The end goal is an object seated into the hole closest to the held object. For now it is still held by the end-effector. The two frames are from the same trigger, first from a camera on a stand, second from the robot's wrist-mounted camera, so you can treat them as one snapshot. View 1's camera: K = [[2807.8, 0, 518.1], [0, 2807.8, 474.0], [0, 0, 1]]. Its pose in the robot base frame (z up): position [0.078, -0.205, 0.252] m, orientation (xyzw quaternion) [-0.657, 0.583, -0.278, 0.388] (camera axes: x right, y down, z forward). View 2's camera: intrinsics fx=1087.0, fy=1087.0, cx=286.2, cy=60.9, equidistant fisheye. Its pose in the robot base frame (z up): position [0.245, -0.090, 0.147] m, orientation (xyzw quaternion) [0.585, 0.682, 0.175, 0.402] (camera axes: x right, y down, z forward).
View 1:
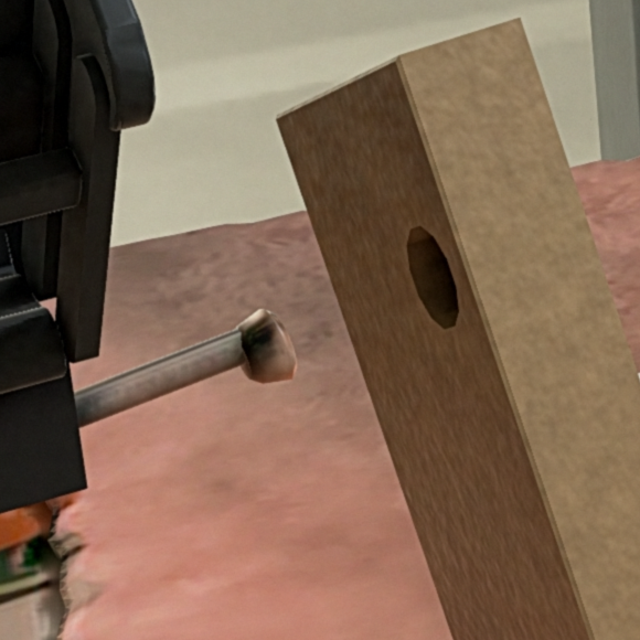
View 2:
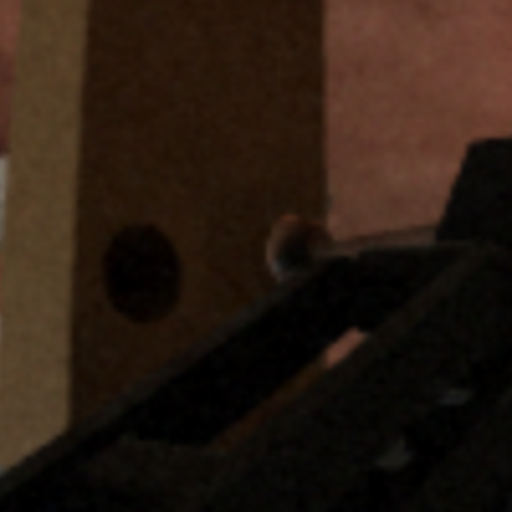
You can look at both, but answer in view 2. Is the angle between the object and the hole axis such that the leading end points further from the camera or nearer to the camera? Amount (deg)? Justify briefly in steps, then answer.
If it were straight, the object would be seen about 47° from end-on
It's seen about 52° from end-on
Its tail end leans 52 - 47 = 5° further from the camera, so its leading end points nearer to the camera
So: nearer, 5°
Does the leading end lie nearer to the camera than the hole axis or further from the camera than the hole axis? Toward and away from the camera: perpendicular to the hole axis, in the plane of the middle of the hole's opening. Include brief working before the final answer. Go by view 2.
View 2: leading end at [285, 256], hole at [143, 273]
View 1: leading end at [284, 341], hole at [432, 278]
Let g be the gap along the axis, d the offset away from view 2's camera, and s the offset downward in view 2
s ≈ 0.0 mm
In view 2 it looks 17.3 mm out along the axis: 0.64 g + 0.77 d = 17.3
In view 1 it looks 19.4 mm out along the axis: 0.93 g + 0.36 d + 0.06 s = 19.4
Solving: g = 17.9 mm, d = 7.6 mm
So: further
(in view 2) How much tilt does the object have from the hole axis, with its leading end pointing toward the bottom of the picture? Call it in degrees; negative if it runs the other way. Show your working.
Leading end at [285, 256]
10 mm back along its center line: [352, 245]
If it were straight, that would be at [348, 247]
The difference has a component of 2.1 px toward the top of the picture
At about 8.64 px/mm, that's 2.1 / 8.64 = 0.2 mm
Its tail end leans asin(0.2 / 10) = 1° that way, so its leading end points toward the bottom of the picture
So: 1
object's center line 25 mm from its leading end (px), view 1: [92, 416]
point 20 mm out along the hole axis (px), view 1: [282, 329]
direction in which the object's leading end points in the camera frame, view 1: [0.88, -0.37, 0.29]
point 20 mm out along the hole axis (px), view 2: [254, 260]
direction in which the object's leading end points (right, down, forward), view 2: [-0.78, 0.24, 0.59]
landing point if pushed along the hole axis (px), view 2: [187, 268]
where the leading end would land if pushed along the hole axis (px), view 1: [414, 295]
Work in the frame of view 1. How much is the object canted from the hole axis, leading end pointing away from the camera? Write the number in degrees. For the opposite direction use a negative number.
-4
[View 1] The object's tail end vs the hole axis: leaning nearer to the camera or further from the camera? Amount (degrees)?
further, 4°
